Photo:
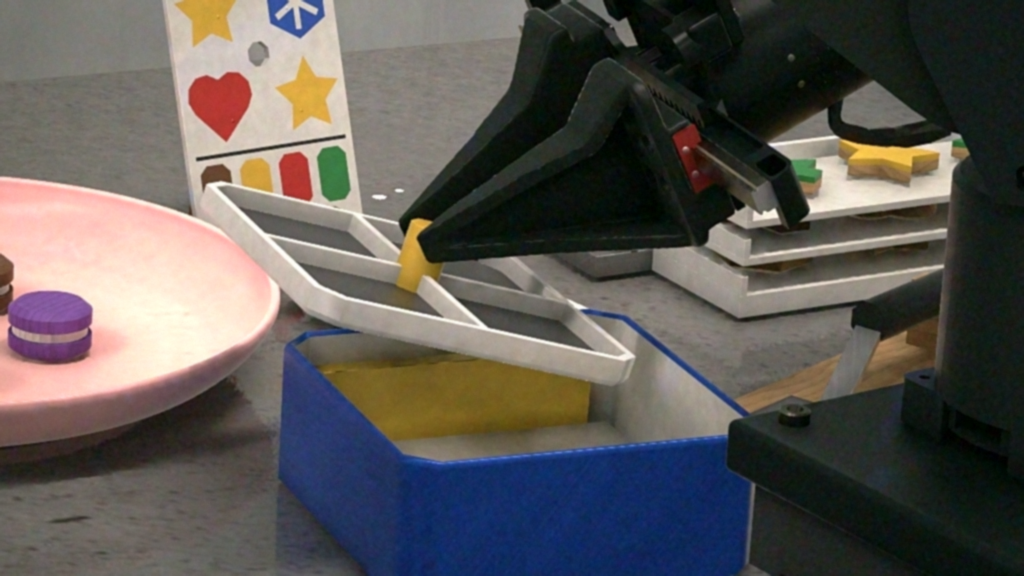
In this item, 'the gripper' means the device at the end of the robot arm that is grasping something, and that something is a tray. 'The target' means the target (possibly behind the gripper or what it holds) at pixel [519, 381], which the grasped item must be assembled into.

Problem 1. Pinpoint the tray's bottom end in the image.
[409, 295]
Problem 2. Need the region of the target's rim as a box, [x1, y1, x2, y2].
[282, 308, 767, 464]
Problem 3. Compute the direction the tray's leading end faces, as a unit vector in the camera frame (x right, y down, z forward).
[-0.32, 0.92, 0.21]
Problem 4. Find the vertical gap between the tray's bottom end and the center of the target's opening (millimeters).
21 mm
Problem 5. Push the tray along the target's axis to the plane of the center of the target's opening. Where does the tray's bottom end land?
[405, 360]
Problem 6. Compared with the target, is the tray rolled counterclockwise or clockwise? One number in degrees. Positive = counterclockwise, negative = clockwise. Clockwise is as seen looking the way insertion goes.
+1
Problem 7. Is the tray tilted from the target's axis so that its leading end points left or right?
left
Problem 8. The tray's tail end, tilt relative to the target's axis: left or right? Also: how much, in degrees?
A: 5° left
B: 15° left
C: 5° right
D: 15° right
D
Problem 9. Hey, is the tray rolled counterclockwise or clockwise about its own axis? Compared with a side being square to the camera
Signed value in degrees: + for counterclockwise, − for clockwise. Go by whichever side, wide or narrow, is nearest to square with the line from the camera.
+27
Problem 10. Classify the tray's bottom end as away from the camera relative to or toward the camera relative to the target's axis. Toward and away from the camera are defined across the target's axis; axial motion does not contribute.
away
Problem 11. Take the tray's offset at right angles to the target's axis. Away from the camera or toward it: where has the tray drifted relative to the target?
Away from it
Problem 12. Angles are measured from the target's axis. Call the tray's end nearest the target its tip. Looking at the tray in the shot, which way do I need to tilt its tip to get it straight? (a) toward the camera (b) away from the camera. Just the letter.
b
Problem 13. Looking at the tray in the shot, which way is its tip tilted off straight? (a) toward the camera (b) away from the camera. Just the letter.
a
